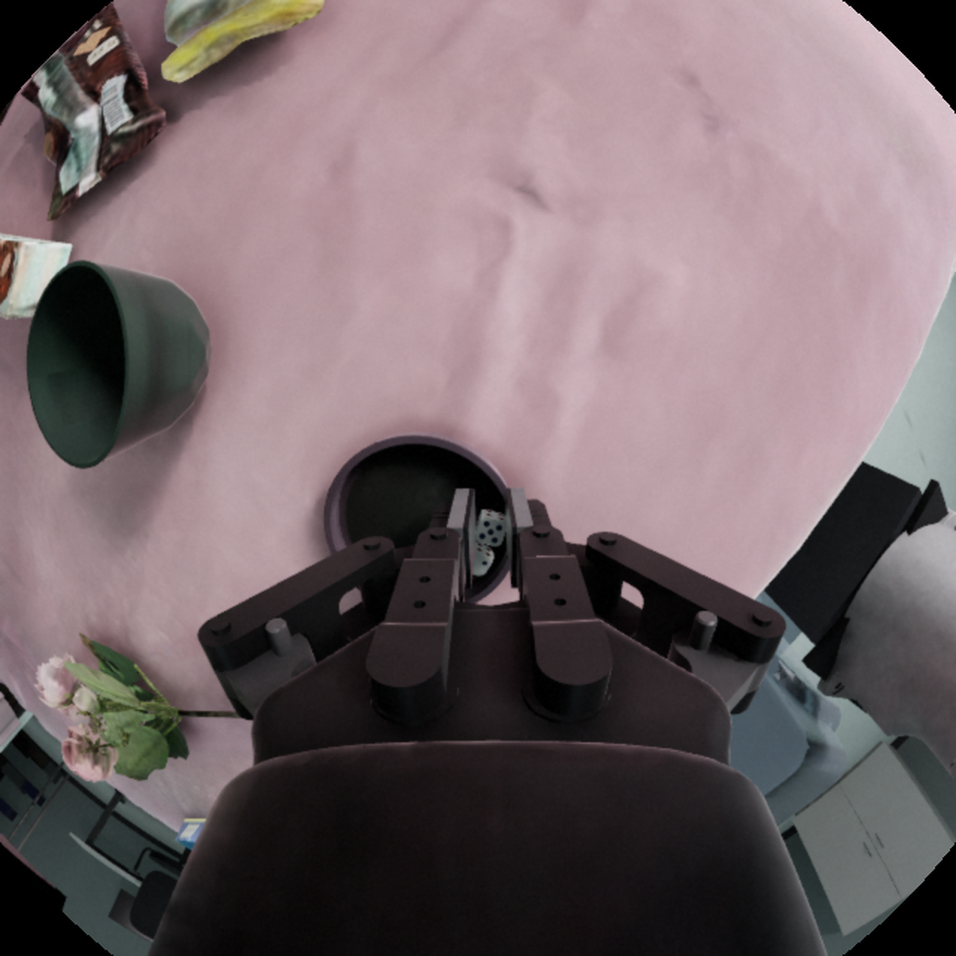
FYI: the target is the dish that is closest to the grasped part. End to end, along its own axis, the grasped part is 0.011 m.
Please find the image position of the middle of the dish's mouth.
[418, 534]

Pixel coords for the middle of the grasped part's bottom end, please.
[490, 523]

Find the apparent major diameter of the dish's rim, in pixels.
182 px

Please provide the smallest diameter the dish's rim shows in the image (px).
162 px

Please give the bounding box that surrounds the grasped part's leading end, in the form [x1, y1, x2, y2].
[473, 506, 507, 539]

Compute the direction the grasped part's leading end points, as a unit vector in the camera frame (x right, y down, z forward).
[0.03, -0.19, 0.98]

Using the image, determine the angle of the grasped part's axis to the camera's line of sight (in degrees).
17 degrees

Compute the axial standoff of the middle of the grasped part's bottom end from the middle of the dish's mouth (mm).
3.6 mm

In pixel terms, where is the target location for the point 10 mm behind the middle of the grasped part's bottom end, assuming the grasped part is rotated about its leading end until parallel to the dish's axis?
[491, 534]

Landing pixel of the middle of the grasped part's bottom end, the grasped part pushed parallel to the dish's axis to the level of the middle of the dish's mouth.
[490, 519]

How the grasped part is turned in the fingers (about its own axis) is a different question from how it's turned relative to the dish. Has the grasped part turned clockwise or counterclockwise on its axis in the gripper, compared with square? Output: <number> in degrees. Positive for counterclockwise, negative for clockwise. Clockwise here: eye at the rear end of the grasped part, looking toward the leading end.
-20

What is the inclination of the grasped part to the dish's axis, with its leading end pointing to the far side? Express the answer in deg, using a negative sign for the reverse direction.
7

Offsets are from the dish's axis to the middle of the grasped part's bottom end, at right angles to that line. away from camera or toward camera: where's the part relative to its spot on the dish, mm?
toward camera, 12.1 mm

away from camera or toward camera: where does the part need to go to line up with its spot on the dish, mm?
away from camera, 12.1 mm

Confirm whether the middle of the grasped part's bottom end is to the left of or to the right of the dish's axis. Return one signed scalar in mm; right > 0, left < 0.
28.1

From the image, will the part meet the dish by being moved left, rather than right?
Yes
